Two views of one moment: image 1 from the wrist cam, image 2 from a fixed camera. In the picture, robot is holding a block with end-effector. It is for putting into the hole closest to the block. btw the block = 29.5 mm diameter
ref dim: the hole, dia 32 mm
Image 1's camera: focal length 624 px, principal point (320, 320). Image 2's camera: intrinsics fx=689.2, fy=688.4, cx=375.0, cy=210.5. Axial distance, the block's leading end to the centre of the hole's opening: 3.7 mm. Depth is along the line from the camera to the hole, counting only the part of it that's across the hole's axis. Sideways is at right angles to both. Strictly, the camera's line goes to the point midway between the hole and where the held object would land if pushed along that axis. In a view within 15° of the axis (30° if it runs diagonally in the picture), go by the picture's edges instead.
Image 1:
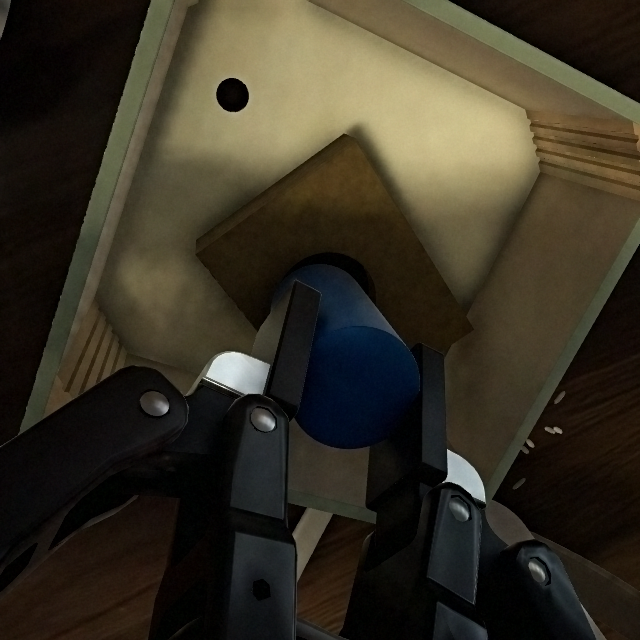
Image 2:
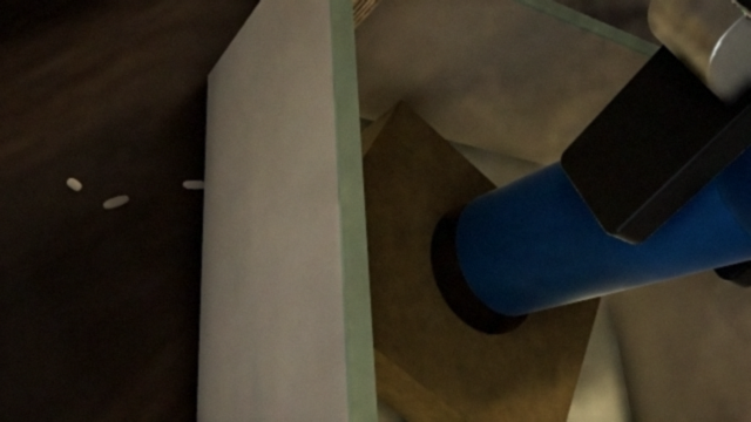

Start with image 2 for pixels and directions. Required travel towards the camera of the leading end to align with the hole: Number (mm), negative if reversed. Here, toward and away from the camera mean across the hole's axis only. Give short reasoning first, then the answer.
Image 2: leading end at (502, 254), hole at (484, 267)
Image 1: leading end at (318, 310), hole at (326, 301)
Let g be the gap along the axis, d the offset away from image 2's camera, and s the offset downward in image 2
s ≈ -1.3 mm
In image 2 it looks 5.0 mm out along the axis: 0.71 g + 0.71 d = 5.0
In image 1 it looks -3.5 mm across the axis (right is positive): -0.9 d + 0.44 s = -3.5
Solving: g = 3.8 mm, d = 3.3 mm
Answer: 3.3
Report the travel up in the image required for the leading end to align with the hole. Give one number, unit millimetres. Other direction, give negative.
-1.3
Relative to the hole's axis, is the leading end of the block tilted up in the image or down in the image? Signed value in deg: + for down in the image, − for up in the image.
-3
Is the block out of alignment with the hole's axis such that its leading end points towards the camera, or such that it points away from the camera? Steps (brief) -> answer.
Leading end at (502, 254)
50 mm back along its center line: (700, 186)
If it were straight, that would be at (689, 173)
The difference has a component of 4.2 px away from the camera
At about 2.8 px/mm, that's 4.2 / 2.8 = 1.5 mm
Its tail end leans asin(1.5 / 50) = 2° that way, so its leading end points towards the camera
Answer: towards
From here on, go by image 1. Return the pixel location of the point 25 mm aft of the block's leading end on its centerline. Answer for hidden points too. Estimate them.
(330, 337)
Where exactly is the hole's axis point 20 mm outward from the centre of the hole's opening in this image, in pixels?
(339, 325)
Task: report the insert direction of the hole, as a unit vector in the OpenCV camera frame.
[-0.17, -0.36, 0.92]
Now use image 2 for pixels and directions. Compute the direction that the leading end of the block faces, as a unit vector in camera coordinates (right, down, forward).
[-0.58, 0.29, 0.76]
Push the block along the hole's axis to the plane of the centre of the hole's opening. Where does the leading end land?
(491, 258)
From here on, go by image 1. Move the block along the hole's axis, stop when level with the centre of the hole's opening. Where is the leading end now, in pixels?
(316, 306)
